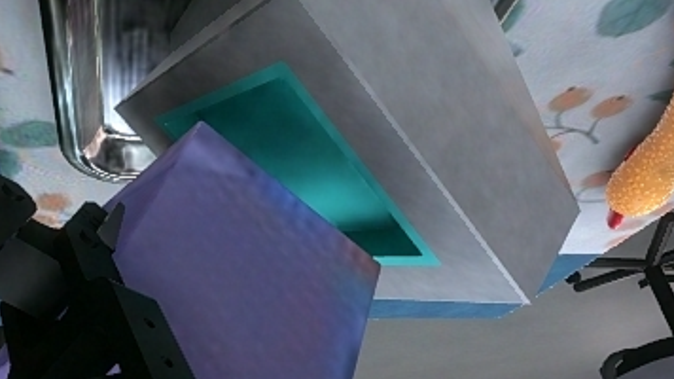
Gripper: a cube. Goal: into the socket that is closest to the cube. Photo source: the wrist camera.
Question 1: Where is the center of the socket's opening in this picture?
(280, 183)
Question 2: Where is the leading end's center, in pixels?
(224, 235)
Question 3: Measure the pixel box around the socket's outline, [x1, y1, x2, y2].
[165, 66, 424, 262]
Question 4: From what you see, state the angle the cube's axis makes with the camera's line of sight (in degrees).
53°
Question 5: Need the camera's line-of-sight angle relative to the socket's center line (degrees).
59°
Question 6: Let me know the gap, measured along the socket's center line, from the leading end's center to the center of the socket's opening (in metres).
0.0257 m
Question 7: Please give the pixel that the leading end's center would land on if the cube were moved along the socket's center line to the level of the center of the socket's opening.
(269, 182)
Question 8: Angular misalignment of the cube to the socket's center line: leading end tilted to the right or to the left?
Left
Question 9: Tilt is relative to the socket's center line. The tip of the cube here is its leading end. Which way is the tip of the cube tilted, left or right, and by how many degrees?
Left, 11 degrees
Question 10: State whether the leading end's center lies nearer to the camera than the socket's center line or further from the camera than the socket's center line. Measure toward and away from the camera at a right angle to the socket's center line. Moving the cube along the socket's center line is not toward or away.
Further
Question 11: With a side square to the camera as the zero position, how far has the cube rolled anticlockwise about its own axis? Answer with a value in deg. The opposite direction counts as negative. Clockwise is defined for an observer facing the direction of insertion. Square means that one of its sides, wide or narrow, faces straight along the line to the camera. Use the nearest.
-19
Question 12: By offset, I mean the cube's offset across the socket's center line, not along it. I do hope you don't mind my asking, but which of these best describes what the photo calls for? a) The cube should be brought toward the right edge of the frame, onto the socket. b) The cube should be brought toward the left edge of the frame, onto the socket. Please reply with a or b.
a
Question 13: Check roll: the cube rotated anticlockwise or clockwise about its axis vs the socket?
Anticlockwise
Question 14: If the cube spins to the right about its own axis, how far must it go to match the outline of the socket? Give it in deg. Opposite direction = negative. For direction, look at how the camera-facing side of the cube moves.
9
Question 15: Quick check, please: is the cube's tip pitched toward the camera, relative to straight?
No
